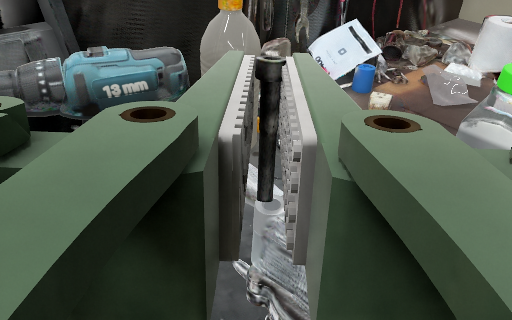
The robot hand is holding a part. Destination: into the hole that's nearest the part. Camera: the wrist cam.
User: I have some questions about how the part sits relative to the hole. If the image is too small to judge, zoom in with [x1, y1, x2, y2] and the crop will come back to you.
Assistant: [190, 100, 340, 250]
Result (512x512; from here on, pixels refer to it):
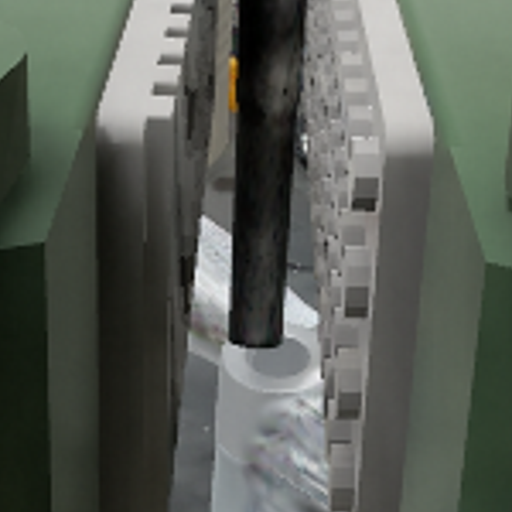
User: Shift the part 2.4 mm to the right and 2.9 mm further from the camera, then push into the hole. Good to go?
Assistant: Not yet. Tilt the part's top 4 degrees nearer to the camera, pivoting on its lower end. Then make that move, and guide it straight in.
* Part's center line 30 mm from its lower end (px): (269, 69)
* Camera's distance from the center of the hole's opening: 14.6 cm
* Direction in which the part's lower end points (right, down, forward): [-0.03, 0.86, 0.51]
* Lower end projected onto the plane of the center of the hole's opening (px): (253, 371)
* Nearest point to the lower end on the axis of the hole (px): (279, 327)
